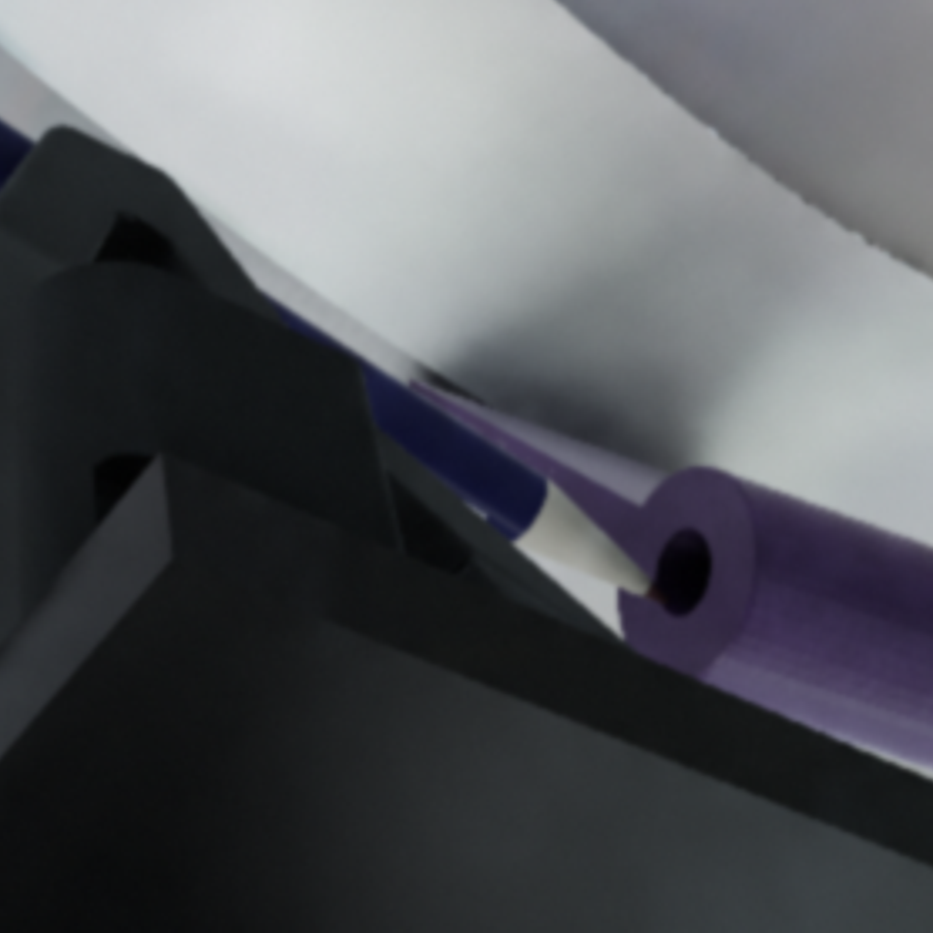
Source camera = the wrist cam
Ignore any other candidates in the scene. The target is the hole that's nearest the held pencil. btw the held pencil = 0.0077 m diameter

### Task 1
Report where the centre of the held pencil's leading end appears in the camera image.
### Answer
(668, 602)
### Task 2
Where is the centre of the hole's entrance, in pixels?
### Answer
(682, 571)
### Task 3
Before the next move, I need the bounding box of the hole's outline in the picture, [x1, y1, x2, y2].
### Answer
[655, 528, 711, 616]
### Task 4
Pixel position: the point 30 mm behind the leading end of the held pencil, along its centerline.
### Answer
(423, 442)
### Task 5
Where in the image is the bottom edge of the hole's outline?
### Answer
(672, 615)
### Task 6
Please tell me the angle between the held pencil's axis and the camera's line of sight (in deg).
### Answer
63°
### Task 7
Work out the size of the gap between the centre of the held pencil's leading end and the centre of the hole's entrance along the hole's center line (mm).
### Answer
0.5 mm
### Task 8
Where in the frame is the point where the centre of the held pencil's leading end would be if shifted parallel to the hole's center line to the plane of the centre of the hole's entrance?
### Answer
(672, 603)
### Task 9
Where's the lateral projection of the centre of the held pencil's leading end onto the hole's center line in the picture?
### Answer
(679, 570)
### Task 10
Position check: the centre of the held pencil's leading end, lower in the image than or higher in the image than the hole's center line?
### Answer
Lower
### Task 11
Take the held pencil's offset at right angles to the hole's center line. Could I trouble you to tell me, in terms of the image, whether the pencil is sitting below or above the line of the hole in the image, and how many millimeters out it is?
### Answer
Below, 3.3 mm
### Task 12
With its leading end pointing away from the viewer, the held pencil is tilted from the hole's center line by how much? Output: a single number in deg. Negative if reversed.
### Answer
-9
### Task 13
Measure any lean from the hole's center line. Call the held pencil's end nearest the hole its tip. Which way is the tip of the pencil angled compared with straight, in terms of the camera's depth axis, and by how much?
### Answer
Toward the camera, 9°
